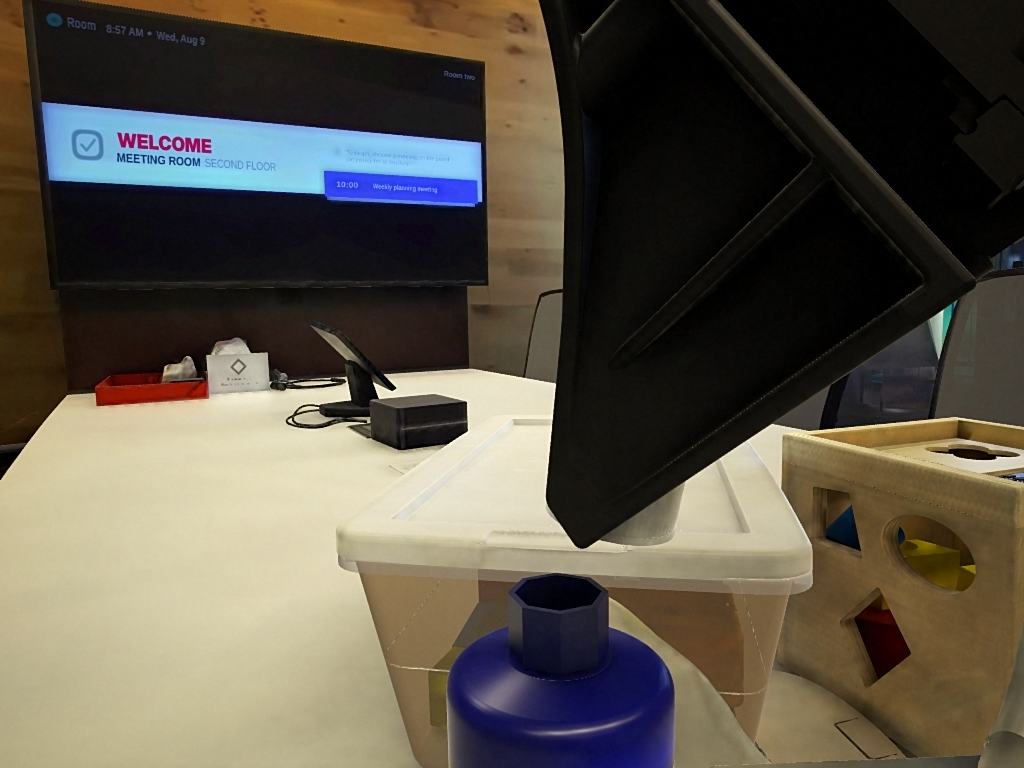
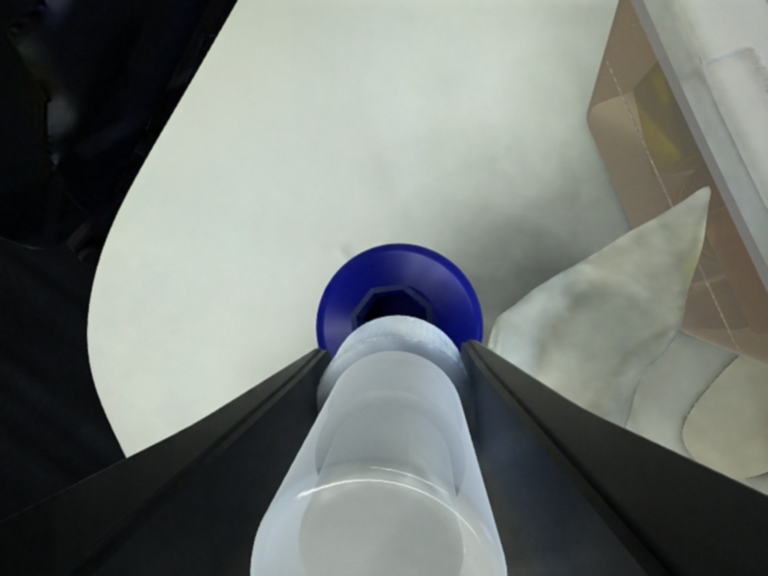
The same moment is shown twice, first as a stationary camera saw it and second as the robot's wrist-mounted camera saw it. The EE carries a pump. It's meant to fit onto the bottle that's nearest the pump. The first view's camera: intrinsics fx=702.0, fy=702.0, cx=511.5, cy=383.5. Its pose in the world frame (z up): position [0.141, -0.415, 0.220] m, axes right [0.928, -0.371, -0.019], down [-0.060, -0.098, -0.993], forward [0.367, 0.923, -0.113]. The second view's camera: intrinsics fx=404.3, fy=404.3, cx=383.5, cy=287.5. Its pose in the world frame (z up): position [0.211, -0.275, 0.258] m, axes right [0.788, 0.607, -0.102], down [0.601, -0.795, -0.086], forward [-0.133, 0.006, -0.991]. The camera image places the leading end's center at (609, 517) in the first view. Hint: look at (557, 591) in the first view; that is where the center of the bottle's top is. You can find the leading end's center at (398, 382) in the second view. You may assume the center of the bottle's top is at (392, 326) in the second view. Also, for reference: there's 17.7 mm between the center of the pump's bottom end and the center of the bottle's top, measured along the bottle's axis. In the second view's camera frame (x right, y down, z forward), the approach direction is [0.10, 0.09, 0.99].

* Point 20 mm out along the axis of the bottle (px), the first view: (556, 503)
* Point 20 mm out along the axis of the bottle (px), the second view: (384, 327)
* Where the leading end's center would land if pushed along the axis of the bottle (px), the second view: (403, 371)
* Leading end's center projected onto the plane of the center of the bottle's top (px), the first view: (609, 597)

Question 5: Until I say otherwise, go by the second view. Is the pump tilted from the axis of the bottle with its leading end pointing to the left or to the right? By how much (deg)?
Left, 2°

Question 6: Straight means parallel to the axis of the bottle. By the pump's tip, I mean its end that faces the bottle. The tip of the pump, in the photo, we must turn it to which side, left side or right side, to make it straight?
right

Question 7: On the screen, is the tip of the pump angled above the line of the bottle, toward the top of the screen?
Yes

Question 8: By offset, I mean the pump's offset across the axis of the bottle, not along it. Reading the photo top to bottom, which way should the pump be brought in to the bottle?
Toward the top
